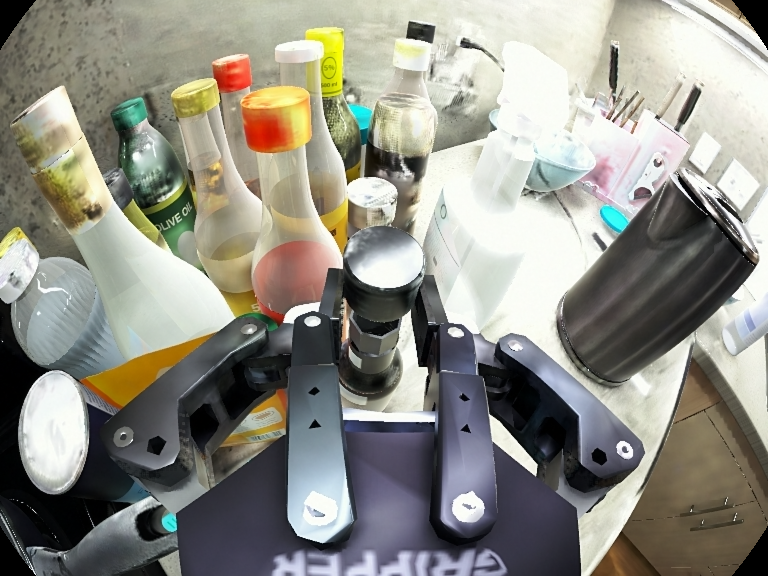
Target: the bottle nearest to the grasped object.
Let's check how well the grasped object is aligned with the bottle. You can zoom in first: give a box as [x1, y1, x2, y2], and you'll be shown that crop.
[310, 240, 450, 380]
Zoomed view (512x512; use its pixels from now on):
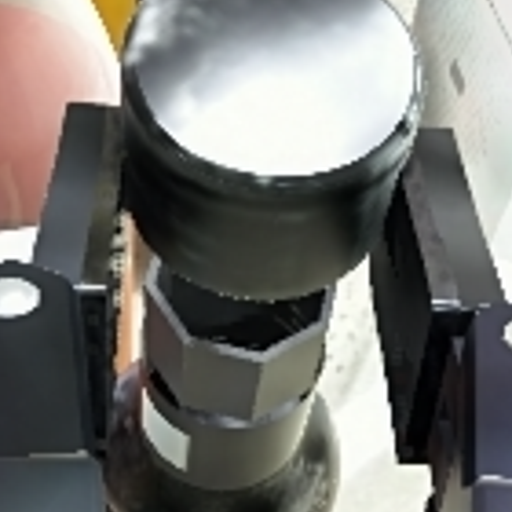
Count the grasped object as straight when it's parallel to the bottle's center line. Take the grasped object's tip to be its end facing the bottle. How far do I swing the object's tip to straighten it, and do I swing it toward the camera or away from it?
3.3°, toward the camera
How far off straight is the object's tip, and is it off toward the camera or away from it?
3.3°, away from the camera
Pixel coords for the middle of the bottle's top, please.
[245, 272]
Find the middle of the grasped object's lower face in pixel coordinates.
[257, 178]
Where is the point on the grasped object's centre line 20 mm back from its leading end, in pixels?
[270, 81]
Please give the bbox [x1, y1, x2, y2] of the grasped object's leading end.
[122, 70, 390, 301]
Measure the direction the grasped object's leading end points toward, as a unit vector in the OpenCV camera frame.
[-0.08, 0.53, 0.84]
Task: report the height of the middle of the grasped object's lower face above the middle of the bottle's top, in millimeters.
24.4 mm
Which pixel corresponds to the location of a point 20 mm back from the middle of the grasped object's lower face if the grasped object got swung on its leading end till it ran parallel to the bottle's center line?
[271, 73]
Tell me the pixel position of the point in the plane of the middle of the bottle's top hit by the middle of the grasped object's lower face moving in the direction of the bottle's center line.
[243, 278]
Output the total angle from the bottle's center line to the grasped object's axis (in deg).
3.3°
